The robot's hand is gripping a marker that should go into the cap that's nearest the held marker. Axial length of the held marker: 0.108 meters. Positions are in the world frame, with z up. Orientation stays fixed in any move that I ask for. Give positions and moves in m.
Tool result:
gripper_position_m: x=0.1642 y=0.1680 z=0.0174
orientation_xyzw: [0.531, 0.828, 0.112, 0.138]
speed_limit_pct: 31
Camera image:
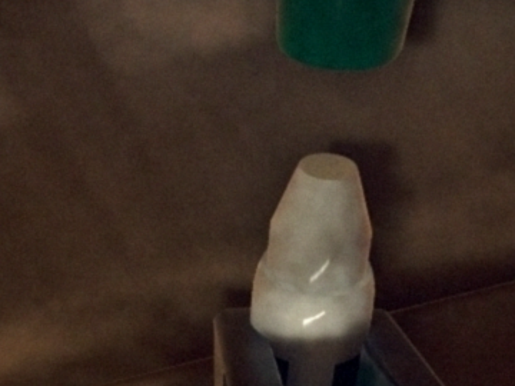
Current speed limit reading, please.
31%
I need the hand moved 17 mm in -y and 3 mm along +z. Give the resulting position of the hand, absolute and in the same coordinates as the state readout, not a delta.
x=0.1642 y=0.1510 z=0.0204
